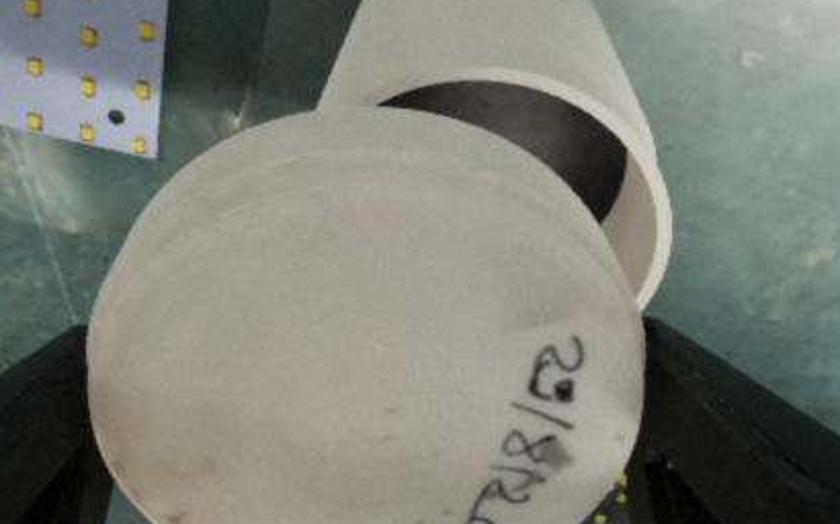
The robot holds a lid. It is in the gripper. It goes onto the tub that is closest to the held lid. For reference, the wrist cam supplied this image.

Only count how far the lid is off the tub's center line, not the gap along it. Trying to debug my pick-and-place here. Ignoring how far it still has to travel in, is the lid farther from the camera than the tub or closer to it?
Farther
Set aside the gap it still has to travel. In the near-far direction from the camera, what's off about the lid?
It's too far from the camera.
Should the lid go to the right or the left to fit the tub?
It should go to the right.
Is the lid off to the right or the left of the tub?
It's off to the left.
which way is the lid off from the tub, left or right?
left
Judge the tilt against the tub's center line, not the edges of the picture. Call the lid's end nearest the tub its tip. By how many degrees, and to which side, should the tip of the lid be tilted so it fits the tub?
7° to the right
